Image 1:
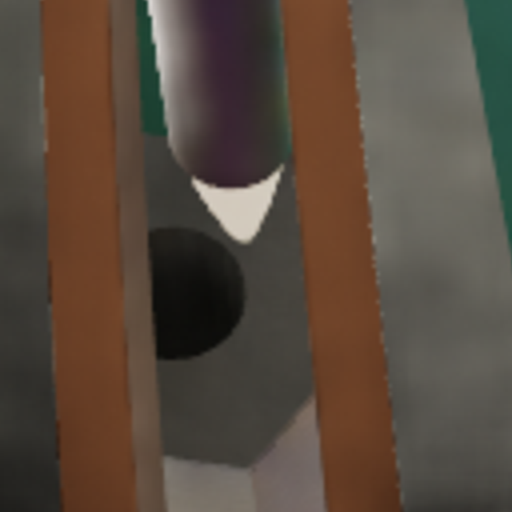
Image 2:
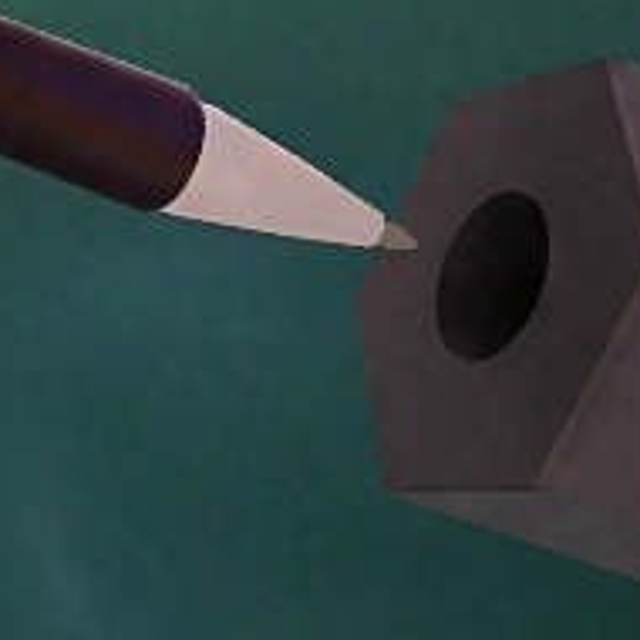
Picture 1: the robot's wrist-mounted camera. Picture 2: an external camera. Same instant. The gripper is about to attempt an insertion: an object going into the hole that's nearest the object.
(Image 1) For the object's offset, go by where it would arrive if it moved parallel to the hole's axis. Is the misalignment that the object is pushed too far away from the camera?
Yes

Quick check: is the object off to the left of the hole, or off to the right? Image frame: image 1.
It's off to the right.
